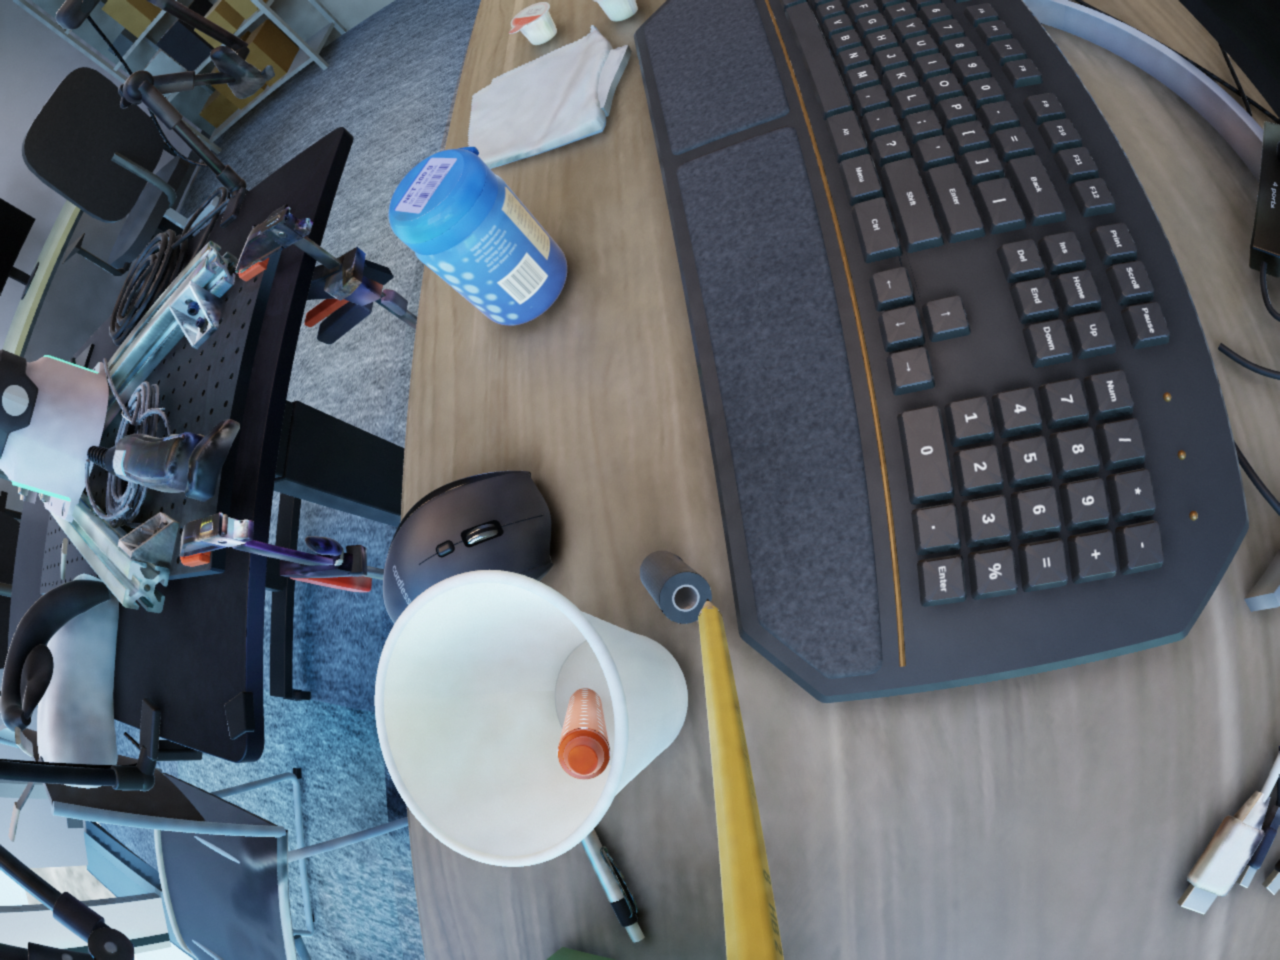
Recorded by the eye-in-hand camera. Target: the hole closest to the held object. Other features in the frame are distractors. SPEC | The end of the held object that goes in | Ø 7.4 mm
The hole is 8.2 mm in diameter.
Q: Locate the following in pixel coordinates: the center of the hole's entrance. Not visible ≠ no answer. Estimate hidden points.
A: (685, 598)
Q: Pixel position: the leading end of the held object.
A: (707, 599)
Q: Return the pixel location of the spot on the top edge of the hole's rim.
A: (686, 586)
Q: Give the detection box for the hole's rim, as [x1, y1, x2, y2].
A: [674, 586, 697, 609]
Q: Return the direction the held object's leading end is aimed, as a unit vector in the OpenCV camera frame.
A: [0.05, -0.16, 0.99]
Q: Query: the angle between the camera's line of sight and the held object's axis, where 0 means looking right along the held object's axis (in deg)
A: 20.6°
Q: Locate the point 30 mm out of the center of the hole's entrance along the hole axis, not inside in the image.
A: (706, 619)
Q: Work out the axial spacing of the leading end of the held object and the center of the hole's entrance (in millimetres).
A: 8 mm
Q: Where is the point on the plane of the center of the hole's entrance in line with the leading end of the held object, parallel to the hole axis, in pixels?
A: (702, 594)
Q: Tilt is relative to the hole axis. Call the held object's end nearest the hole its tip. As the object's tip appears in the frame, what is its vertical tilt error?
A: Tip tilted up
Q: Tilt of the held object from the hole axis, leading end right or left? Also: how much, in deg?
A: right, 10.7°
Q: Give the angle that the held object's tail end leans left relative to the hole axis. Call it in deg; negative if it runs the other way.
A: 10.7
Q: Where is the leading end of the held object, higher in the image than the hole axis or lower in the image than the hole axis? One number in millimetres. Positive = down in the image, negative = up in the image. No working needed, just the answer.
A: -1
